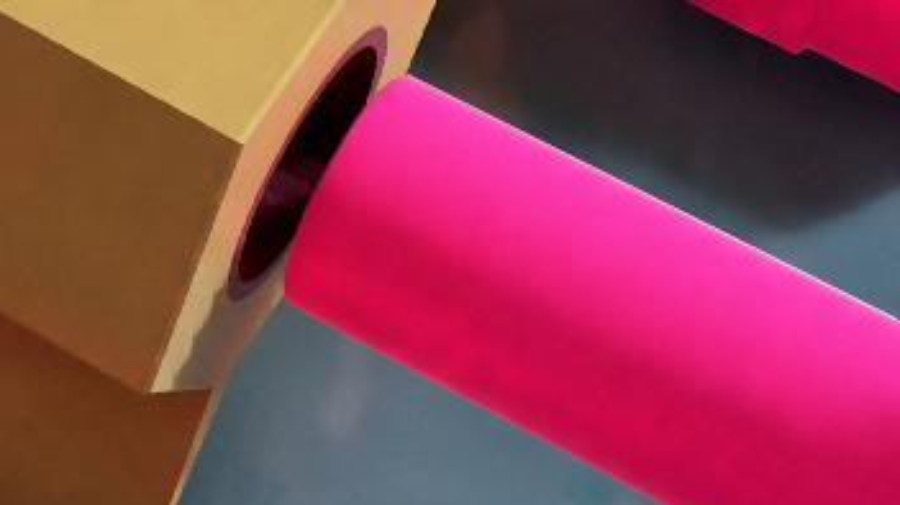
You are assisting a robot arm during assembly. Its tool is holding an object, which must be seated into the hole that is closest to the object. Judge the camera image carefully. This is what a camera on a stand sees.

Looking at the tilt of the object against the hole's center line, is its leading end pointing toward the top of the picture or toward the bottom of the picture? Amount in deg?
1 degree down
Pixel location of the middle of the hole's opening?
(308, 165)
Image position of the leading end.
(346, 189)
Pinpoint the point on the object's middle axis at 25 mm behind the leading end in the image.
(567, 303)
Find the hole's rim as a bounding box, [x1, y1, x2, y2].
[238, 46, 376, 282]
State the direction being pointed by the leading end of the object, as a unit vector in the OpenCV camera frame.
[-0.84, -0.48, 0.26]
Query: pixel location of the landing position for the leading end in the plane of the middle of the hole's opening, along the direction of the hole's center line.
(308, 168)
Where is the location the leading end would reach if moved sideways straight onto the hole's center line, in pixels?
(346, 186)
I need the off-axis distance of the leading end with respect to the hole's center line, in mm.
0.6
